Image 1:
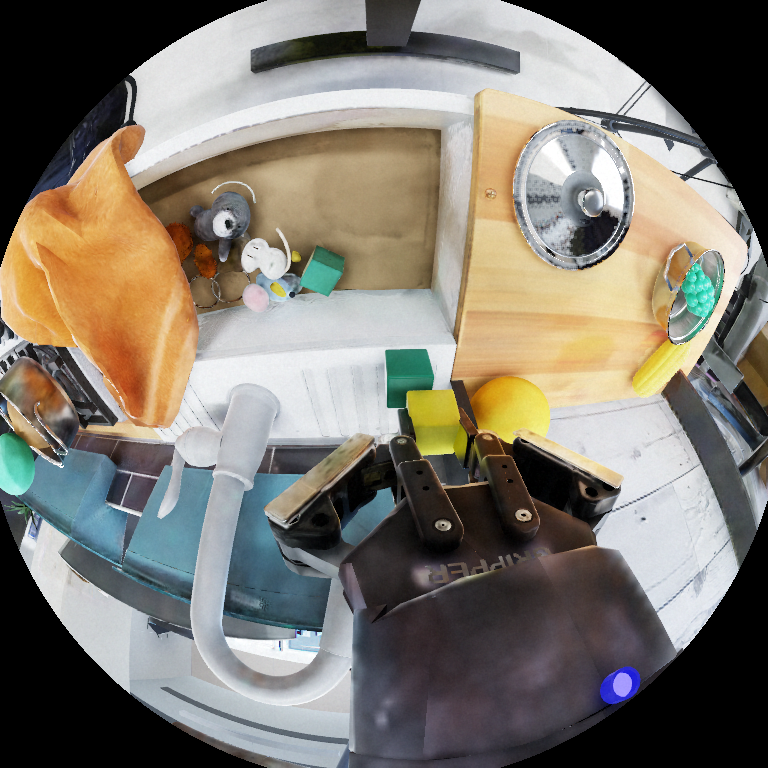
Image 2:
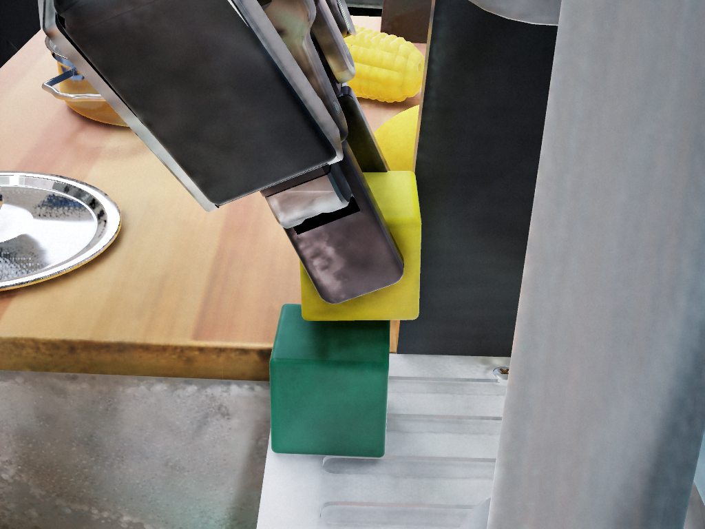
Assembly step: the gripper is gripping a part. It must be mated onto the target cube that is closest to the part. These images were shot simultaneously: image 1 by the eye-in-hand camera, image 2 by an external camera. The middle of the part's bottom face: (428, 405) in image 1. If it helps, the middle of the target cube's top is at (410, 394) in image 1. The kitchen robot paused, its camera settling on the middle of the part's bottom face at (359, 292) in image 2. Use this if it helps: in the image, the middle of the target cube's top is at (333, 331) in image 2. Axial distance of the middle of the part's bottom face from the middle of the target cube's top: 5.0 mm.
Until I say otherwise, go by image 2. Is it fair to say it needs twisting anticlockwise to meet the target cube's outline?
No

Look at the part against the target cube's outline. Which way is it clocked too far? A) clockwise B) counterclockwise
B

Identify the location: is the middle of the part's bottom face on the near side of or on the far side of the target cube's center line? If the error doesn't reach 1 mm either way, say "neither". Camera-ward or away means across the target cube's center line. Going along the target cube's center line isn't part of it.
far side

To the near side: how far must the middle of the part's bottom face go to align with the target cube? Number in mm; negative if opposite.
12

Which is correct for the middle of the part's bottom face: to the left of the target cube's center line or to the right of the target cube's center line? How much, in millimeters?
7 mm right

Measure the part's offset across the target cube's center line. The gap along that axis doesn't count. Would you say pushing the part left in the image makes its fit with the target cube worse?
No

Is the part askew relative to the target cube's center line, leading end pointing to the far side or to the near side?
far side

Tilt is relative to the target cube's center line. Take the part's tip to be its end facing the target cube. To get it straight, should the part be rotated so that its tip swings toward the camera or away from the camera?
Toward the camera

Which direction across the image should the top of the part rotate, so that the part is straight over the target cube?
Right

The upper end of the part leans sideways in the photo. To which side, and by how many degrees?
Left, 3.2°

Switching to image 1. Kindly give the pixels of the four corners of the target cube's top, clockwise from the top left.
(387, 378), (435, 376), (429, 407), (386, 409)

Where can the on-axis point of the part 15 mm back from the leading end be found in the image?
(431, 423)

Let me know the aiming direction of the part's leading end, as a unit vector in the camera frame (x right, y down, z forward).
[-0.01, -0.67, 0.75]

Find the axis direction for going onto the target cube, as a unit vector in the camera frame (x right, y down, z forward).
[-0.05, -0.71, 0.71]

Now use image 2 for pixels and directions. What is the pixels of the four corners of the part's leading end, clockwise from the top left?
(306, 265), (413, 264), (419, 322), (300, 323)

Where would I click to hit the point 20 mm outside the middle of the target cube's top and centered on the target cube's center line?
(335, 262)

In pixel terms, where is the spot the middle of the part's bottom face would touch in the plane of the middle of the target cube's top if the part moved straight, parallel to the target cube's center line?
(359, 308)

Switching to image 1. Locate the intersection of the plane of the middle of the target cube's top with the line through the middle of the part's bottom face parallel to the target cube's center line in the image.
(427, 399)

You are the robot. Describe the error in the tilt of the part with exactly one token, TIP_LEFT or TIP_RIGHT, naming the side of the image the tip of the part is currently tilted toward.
TIP_RIGHT

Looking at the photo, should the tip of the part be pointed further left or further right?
It should be pointed further left.

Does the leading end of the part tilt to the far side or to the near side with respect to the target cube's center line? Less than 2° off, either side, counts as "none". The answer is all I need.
far side

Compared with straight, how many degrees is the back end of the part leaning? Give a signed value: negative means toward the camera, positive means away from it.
-3.6°
